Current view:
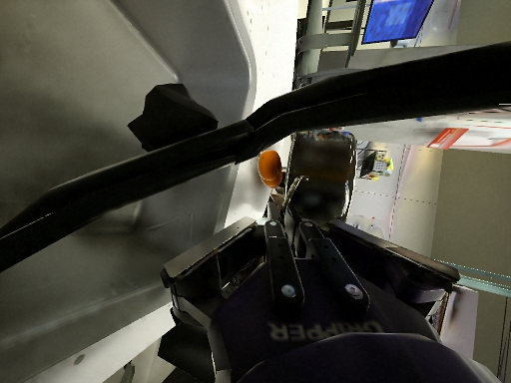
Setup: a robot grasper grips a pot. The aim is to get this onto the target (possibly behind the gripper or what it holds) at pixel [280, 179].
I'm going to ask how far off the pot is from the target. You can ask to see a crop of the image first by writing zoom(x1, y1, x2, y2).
zoom(200, 110, 360, 270)
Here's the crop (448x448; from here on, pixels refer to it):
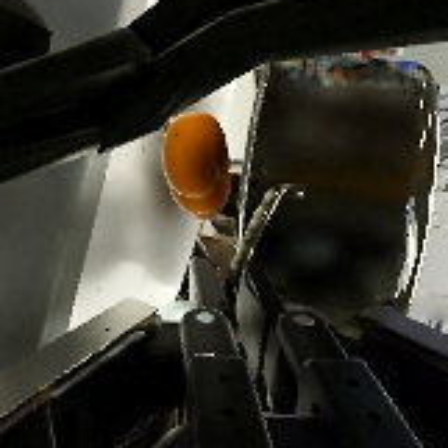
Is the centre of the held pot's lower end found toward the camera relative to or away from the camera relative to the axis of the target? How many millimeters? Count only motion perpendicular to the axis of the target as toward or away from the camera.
Can't tell exactly from this view: probably between 6.0 mm toward and 22.0 mm away. I'd look again from closer, or from another side.
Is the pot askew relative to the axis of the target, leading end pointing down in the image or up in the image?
down
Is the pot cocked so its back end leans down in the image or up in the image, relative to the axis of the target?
up
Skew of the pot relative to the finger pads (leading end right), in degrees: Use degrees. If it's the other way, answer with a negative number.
-68
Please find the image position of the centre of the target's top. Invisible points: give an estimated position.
[224, 193]
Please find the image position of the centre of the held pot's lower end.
[263, 194]
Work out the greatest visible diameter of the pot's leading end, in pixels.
298
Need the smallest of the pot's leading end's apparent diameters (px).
41
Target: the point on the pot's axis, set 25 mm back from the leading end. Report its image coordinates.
[320, 200]
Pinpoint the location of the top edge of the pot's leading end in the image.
[282, 47]
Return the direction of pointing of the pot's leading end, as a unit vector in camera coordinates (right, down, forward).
[-0.94, -0.13, 0.32]
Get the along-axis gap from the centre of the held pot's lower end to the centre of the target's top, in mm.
17.4
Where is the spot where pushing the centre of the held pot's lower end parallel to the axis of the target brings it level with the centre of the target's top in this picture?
[226, 188]
